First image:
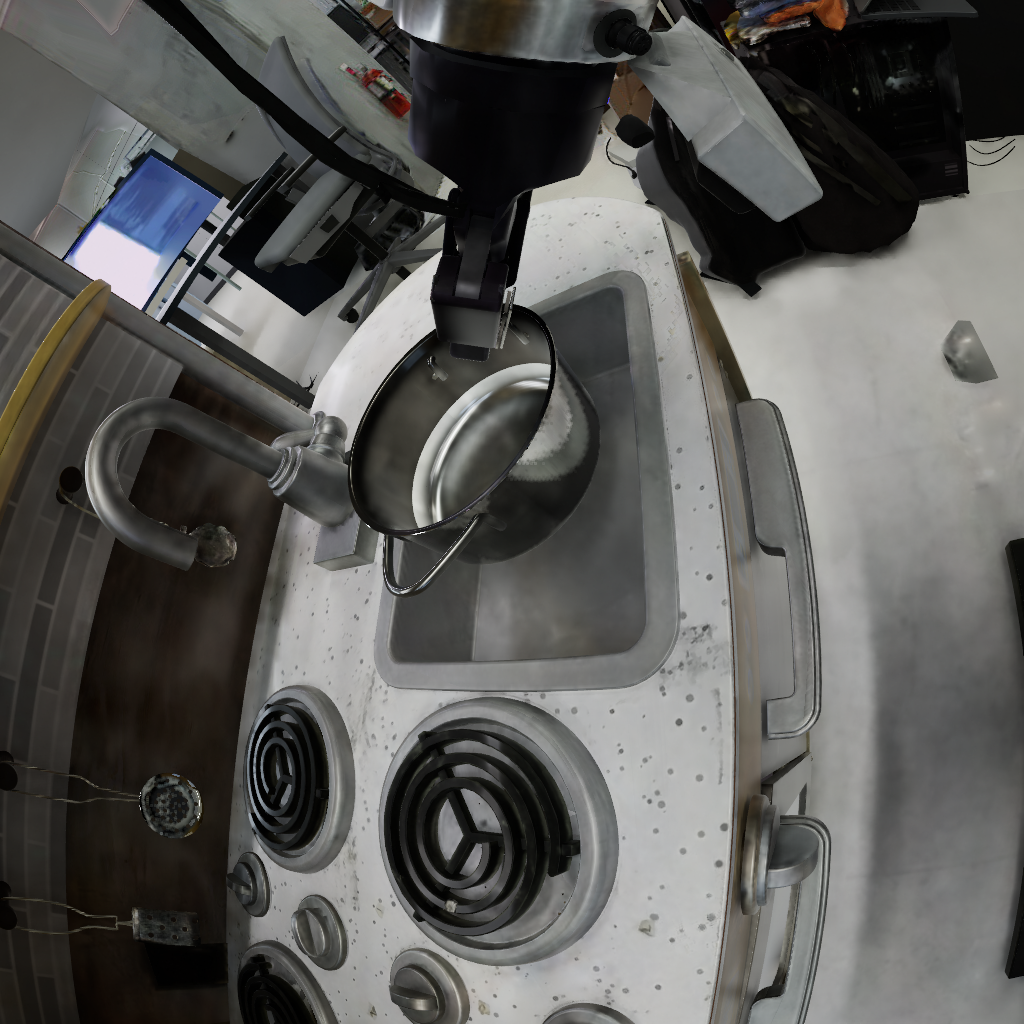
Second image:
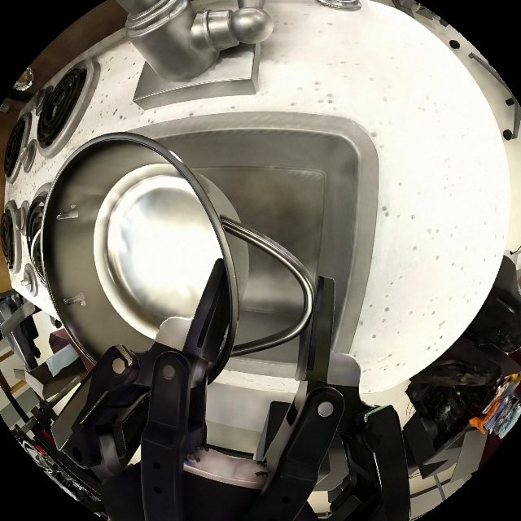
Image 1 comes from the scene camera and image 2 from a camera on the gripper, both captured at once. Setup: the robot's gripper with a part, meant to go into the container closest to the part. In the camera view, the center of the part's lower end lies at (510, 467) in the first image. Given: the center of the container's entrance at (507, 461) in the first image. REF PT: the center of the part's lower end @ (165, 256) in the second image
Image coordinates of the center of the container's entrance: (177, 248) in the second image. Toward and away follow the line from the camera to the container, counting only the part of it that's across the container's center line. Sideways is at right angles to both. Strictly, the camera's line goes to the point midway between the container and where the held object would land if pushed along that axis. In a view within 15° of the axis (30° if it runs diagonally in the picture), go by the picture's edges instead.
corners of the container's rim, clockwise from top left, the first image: (434, 363), (621, 279), (645, 652), (386, 663)
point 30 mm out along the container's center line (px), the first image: (474, 435)
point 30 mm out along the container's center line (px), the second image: (151, 256)
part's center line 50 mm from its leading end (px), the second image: (113, 278)
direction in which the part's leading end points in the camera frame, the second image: [0.12, -0.23, 0.97]
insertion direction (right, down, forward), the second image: [0.13, -0.20, 0.97]
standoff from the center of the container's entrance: 4 mm
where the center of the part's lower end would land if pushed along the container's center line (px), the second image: (168, 255)
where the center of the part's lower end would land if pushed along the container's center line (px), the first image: (514, 470)

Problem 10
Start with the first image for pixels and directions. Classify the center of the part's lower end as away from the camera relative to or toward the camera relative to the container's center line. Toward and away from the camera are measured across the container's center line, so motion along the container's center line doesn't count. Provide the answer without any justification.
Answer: toward

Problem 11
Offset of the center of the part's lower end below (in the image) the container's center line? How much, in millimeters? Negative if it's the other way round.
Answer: 2

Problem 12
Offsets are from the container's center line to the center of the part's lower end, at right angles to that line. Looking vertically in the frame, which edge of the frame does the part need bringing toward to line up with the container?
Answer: The top edge

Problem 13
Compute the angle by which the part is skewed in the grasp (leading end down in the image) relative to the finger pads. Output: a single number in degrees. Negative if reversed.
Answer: 2

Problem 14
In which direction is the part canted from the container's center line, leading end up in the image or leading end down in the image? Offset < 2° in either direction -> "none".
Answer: none
